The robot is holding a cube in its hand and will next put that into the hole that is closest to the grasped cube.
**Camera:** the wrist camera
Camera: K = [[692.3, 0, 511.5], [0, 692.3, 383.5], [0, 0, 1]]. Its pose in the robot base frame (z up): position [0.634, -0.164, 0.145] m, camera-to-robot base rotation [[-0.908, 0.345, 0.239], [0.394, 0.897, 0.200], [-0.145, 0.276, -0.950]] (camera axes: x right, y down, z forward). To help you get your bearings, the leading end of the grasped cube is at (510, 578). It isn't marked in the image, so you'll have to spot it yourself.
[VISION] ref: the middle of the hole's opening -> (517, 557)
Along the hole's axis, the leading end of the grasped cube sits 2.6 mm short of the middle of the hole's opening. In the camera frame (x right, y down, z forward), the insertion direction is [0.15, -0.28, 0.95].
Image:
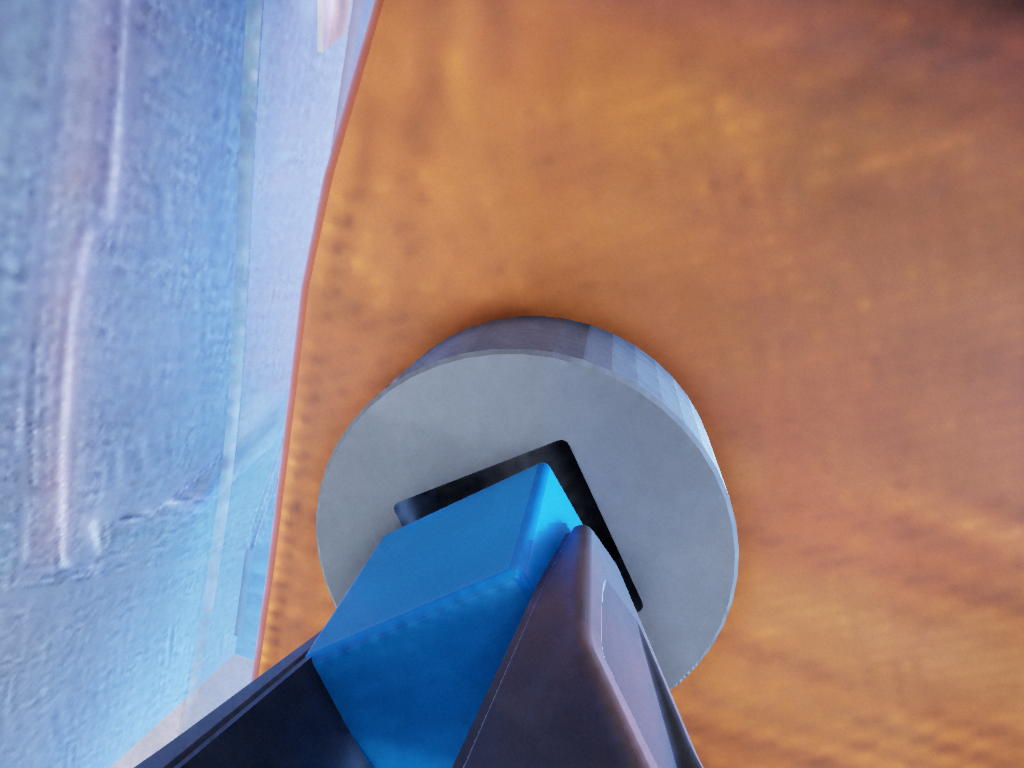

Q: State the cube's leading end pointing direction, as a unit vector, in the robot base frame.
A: [0.00, 0.00, -1.00]
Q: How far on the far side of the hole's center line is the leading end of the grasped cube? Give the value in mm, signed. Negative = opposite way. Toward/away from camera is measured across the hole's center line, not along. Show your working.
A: Leading end at (510, 578), hole at (517, 557)
Gap along the axis ≈ 2.6 mm
Pushed straight in, it lands at (512, 569)
Its miss has a component of 13.1 px further from the camera
Scale that way ≈ 5.71 px/mm
Offset = 13.1 / 5.71 = 2.3 mm
Final answer: 2.3
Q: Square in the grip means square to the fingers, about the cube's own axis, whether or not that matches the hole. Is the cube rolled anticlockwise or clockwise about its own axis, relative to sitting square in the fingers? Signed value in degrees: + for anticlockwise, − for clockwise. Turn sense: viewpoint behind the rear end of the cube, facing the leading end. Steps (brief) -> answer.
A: Across its leading end, its midline runs from (430, 612) to (595, 543)
Square in the fingers, that would run from (426, 605) to (599, 550)
So it's rolled about 5° anticlockwise
Final answer: 5
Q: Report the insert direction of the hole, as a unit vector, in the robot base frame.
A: [0.00, 0.00, -1.00]
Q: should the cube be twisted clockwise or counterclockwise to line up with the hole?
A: clockwise
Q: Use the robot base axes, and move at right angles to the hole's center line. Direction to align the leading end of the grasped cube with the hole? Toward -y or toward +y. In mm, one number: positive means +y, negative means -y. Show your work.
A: Move to the right ≈ 0.3 mm, along [-0.80, 0.60, 0.00]
Move further from the camera ≈ -2.3 mm, along [0.60, 0.80, 0.00]
y: 0.3 × 0.6 + -2.3 × 0.8 = -1.7 mm
Final answer: -1.7
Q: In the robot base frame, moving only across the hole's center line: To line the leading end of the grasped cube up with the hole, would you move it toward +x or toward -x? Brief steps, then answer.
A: Move to the right ≈ 0.3 mm, along [-0.80, 0.60, 0.00]
Move further from the camera ≈ -2.3 mm, along [0.60, 0.80, 0.00]
x: 0.3 × -0.8 + -2.3 × 0.6 = -1.6 mm
Final answer: -x
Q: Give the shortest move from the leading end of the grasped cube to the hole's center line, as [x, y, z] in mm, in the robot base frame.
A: [-1.6, -1.7, 0.0]
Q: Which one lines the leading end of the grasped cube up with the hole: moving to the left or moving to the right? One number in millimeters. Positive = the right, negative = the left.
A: 0.3
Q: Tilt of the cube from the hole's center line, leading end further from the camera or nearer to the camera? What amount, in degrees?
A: 0 degrees
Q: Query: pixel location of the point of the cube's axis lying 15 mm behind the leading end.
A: (492, 642)
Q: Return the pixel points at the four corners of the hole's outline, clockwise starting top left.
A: (390, 505), (565, 437), (646, 610), (475, 663)
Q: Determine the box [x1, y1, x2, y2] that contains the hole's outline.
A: [390, 437, 646, 663]
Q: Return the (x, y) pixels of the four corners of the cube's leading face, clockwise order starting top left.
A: (381, 534), (546, 457), (641, 623), (477, 685)
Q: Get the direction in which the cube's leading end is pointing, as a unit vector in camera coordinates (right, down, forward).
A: [0.15, -0.28, 0.95]
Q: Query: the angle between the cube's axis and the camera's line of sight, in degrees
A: 33
